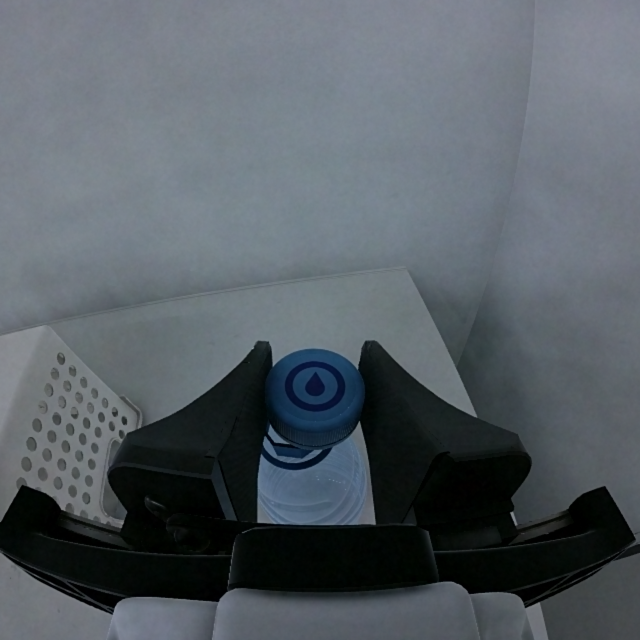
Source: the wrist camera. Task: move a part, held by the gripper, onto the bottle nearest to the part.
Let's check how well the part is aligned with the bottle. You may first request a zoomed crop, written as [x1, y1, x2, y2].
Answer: [220, 360, 420, 560]
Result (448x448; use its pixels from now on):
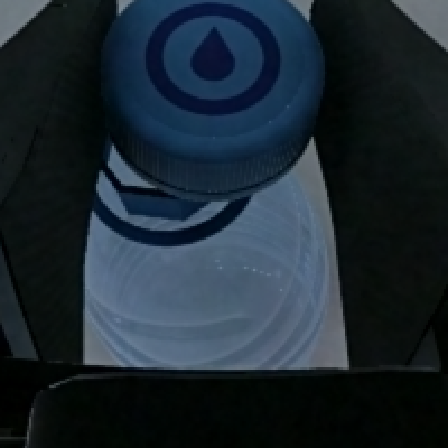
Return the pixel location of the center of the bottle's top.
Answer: (159, 130)
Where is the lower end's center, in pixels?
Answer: (210, 105)
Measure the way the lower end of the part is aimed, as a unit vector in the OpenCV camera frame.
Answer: [-0.04, 0.70, 0.71]
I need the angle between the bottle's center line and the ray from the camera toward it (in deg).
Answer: 29 degrees
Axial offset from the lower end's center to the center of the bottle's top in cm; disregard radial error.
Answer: 1.35 cm
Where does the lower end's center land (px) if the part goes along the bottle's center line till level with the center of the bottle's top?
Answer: (216, 145)
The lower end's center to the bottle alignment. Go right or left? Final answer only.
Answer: left
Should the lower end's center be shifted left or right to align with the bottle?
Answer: left
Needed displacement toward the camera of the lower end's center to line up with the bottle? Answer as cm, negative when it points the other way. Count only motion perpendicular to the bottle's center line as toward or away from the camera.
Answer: -0.52
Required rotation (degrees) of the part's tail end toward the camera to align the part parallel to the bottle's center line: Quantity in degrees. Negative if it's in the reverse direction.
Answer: -2
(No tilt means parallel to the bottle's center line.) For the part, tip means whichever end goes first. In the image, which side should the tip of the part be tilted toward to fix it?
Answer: Right
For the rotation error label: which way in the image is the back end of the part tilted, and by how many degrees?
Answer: Right, 6°
